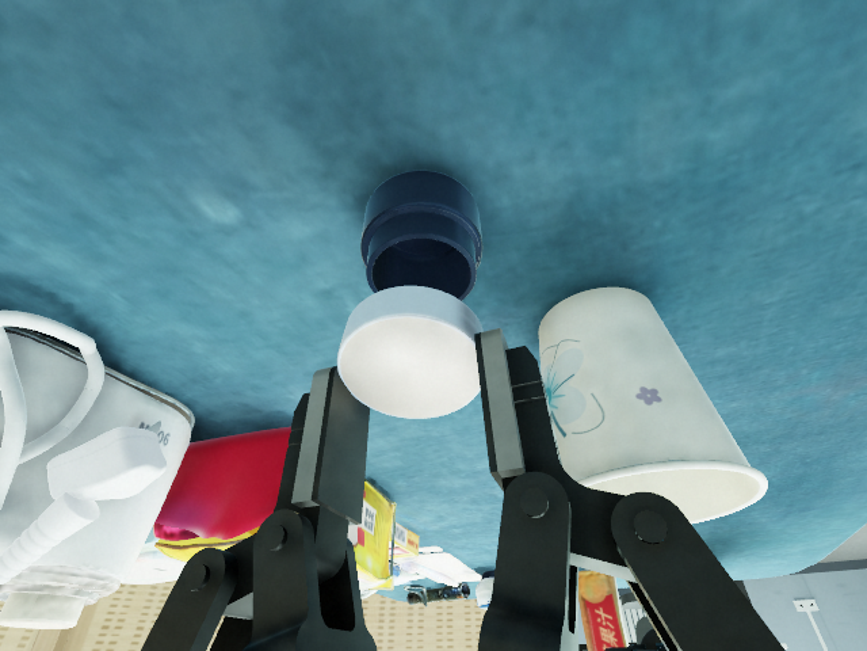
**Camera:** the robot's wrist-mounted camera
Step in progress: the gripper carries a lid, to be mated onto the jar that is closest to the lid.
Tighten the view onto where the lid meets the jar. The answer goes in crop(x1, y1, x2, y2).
crop(300, 200, 580, 480)
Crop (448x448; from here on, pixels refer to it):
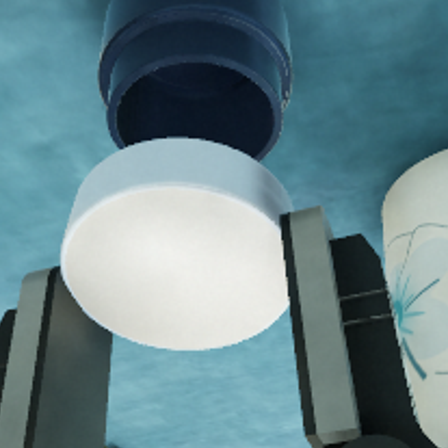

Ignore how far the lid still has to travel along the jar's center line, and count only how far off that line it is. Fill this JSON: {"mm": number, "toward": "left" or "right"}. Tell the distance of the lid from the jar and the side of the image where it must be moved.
{"mm": 1.7, "toward": "right"}

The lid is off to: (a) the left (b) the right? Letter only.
a

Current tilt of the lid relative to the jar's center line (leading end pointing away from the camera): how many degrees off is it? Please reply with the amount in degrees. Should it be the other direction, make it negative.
10

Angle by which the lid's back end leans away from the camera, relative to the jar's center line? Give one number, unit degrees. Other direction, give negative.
-10

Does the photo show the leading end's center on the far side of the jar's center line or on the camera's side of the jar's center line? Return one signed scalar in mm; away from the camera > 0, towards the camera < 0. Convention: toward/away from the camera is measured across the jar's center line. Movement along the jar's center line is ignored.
0.0

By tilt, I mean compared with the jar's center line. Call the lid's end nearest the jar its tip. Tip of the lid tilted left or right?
Right
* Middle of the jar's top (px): [195, 124]
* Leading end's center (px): [184, 228]
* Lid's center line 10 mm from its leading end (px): [180, 268]
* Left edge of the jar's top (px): [105, 122]
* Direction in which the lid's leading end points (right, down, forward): [0.04, -0.65, 0.76]
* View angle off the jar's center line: 45 degrees
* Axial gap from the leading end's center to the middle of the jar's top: 26.6 mm
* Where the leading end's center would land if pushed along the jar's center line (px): [186, 123]
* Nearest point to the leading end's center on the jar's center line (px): [193, 228]
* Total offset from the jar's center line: 1.7 mm
